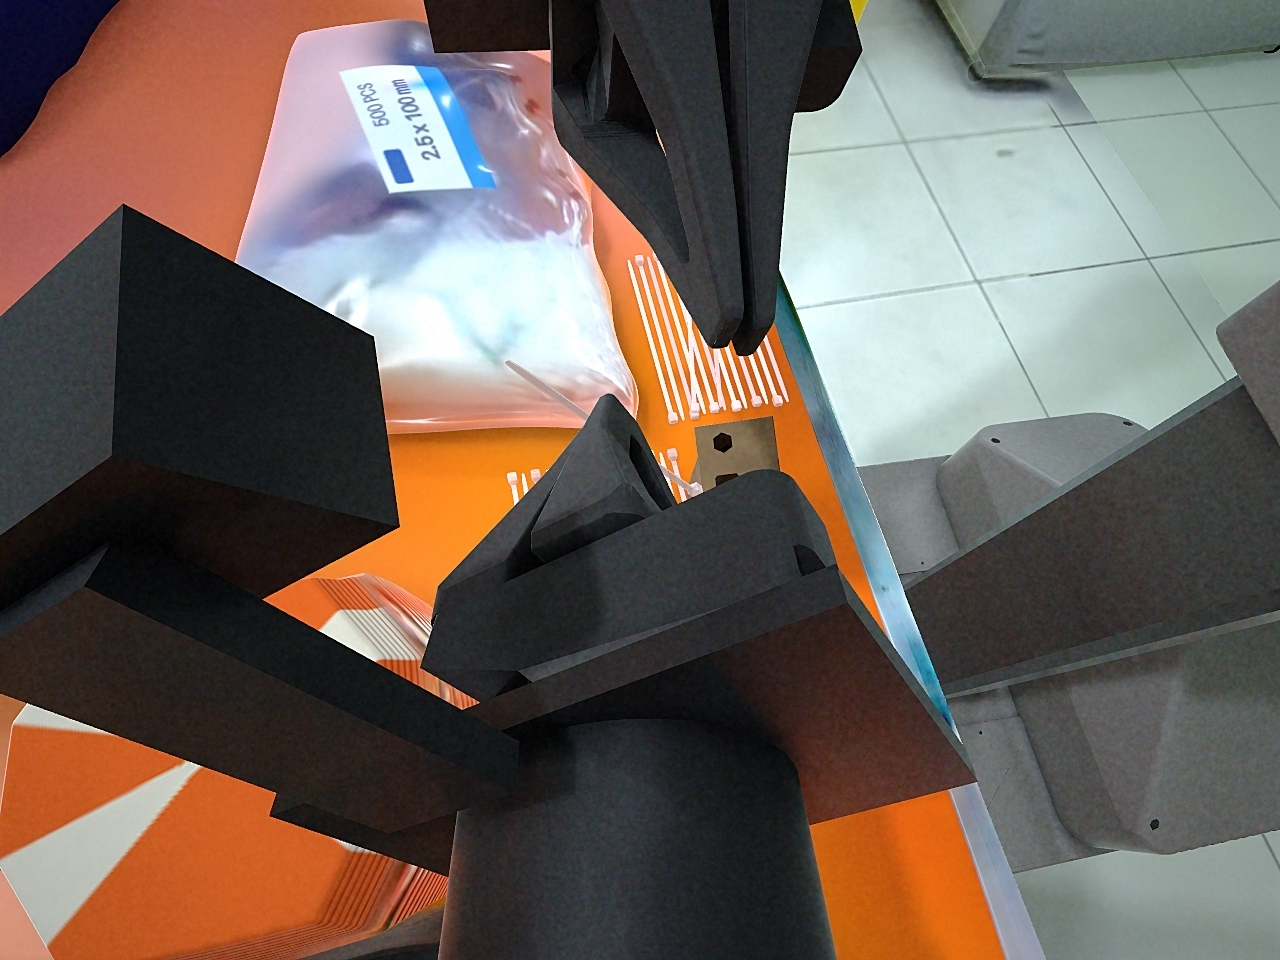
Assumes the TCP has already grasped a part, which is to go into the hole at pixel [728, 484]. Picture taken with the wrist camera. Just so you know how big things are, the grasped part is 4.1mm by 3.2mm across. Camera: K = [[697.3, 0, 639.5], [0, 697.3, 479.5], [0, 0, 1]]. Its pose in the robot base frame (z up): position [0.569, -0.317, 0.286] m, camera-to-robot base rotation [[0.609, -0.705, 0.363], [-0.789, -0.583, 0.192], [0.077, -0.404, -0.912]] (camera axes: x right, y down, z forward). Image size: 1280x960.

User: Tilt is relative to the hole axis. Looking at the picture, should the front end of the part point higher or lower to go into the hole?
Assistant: higher
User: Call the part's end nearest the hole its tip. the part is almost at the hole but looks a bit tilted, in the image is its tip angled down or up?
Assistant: its tip is angled down.
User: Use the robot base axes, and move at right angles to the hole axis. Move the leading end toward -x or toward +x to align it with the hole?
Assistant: +x
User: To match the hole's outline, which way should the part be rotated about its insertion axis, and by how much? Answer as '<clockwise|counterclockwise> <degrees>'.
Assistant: clockwise 10
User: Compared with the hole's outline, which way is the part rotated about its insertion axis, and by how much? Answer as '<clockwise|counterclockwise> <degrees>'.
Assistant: counterclockwise 10
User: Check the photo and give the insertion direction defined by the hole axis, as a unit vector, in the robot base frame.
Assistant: [0.41, 0.00, -0.91]
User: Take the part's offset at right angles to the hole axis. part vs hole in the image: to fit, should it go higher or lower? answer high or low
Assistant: high
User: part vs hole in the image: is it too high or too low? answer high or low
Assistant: low
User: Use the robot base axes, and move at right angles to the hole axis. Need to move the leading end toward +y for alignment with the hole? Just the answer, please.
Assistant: No
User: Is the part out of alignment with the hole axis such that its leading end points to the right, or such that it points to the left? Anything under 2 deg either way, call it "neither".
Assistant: Right
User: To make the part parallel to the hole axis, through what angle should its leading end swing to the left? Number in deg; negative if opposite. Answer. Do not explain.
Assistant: 19
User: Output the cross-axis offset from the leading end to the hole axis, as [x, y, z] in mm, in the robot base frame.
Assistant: [7.1, -6.3, 3.2]
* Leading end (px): [697, 491]
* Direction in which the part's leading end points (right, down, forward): [0.48, 0.31, 0.82]
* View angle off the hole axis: 5 deg
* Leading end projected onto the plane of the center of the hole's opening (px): [699, 492]
